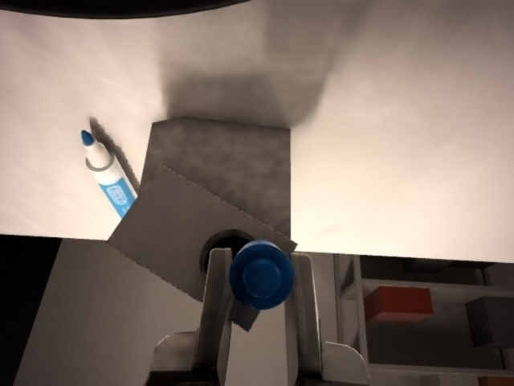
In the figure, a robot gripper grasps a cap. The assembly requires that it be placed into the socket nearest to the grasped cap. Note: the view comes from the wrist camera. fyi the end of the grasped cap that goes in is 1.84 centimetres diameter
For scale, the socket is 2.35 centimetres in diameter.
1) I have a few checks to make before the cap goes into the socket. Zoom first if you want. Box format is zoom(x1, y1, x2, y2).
zoom(130, 200, 310, 380)
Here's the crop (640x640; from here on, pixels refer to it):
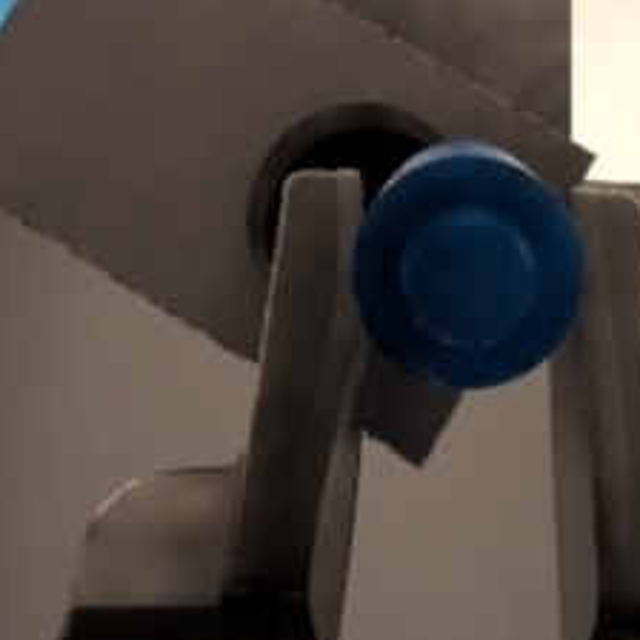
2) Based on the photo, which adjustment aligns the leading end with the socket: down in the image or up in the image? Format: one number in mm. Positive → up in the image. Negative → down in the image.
1.7
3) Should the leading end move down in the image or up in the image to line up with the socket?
Up
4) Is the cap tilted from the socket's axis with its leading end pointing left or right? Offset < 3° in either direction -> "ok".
ok
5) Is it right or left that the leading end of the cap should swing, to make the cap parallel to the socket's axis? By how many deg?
0°
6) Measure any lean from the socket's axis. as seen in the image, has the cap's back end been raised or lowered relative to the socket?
it's been lowered.
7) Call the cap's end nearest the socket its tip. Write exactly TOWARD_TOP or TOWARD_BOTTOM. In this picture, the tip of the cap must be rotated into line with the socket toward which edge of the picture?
TOWARD_BOTTOM
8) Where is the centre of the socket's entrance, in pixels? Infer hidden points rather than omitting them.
(361, 215)
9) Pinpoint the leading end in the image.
(462, 225)
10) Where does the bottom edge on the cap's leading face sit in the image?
(462, 311)
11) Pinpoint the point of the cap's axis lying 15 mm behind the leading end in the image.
(465, 253)
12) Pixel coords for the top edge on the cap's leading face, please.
(462, 140)
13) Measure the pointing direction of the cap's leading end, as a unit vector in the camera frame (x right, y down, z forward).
[-0.01, 0.01, 1.00]
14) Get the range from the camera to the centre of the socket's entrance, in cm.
14.9 cm
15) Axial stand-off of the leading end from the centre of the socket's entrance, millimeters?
Unclear from nearly end-on: roughly 6 to 22 mm. A side view would settle it.
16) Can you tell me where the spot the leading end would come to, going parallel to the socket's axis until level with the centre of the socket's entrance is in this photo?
(460, 232)
